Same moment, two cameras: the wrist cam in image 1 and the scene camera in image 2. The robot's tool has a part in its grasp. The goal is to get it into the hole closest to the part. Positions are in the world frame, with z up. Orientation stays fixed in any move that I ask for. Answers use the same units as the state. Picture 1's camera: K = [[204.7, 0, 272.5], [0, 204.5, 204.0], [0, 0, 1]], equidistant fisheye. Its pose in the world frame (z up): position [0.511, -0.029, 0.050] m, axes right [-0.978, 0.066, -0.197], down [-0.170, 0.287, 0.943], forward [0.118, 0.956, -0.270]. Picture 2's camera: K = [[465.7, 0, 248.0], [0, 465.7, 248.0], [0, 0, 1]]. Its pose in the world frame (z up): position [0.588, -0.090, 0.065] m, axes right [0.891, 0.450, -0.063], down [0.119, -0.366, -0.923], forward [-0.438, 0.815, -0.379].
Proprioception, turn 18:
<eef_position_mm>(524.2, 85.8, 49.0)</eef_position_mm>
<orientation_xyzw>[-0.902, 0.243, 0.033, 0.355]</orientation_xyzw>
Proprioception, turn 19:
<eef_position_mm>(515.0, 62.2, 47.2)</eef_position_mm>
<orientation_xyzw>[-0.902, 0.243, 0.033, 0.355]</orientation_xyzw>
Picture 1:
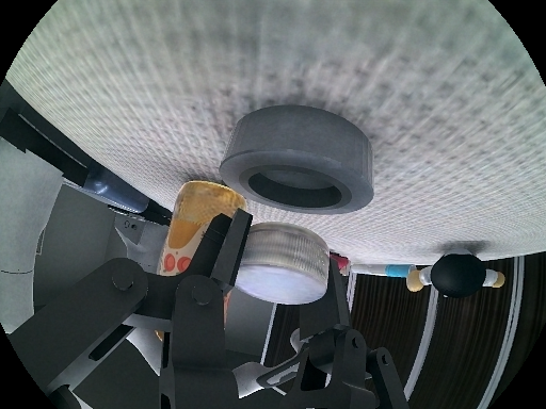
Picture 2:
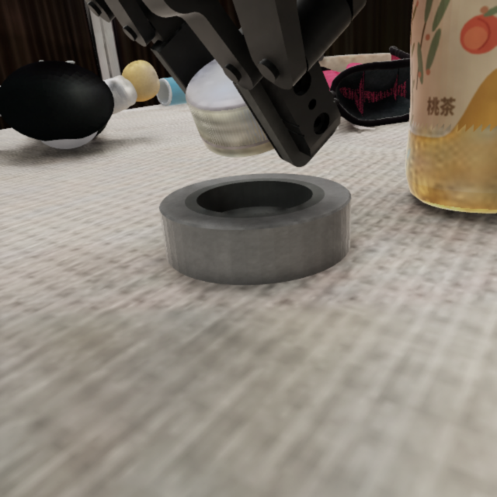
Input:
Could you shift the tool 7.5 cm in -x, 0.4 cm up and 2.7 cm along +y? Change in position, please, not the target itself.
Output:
(-75.0, 27.0, 4.0)

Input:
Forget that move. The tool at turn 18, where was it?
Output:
(524.2, 85.8, 49.0)

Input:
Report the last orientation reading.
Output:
[-0.902, 0.243, 0.033, 0.355]
